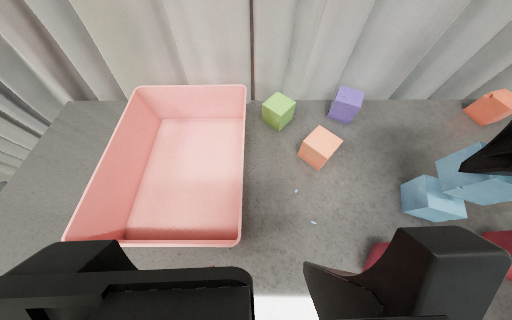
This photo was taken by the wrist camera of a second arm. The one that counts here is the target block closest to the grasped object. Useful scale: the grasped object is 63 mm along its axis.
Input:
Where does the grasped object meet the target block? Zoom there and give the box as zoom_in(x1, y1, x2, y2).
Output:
zoom_in(360, 120, 480, 240)
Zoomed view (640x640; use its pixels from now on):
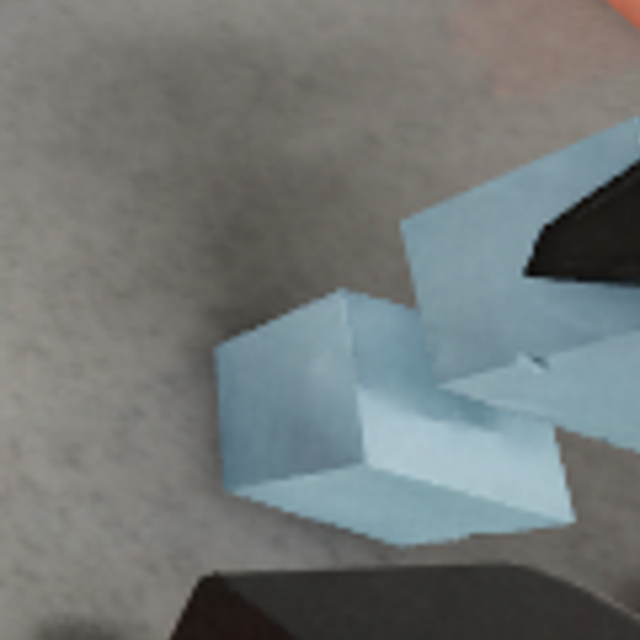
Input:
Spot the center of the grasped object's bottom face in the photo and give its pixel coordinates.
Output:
(518, 332)
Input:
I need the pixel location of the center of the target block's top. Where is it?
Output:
(452, 399)
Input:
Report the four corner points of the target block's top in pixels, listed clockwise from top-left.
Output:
(340, 288), (533, 337), (579, 524), (366, 465)
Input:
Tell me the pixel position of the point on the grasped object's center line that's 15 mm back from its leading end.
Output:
(576, 315)
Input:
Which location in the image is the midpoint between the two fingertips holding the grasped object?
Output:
(621, 286)
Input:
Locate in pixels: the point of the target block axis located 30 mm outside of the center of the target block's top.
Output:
(549, 370)
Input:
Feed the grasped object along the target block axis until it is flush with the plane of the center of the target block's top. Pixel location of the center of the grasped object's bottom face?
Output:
(418, 366)
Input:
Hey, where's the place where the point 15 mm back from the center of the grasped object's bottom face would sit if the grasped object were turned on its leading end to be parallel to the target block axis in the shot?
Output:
(571, 314)
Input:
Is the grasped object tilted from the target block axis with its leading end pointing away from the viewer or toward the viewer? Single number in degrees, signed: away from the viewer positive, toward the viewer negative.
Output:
-5
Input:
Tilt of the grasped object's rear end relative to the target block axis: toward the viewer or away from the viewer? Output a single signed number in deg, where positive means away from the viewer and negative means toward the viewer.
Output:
+5
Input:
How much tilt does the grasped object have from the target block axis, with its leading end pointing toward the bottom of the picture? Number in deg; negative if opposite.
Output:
-2
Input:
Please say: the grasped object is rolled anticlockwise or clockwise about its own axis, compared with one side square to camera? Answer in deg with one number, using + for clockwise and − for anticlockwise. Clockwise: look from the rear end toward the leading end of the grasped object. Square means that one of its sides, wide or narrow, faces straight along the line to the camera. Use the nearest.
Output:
+34
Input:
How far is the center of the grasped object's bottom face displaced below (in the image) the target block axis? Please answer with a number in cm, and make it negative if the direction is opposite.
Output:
-1.24
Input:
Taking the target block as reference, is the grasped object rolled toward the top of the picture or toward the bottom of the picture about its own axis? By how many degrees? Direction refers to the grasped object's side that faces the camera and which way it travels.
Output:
0°
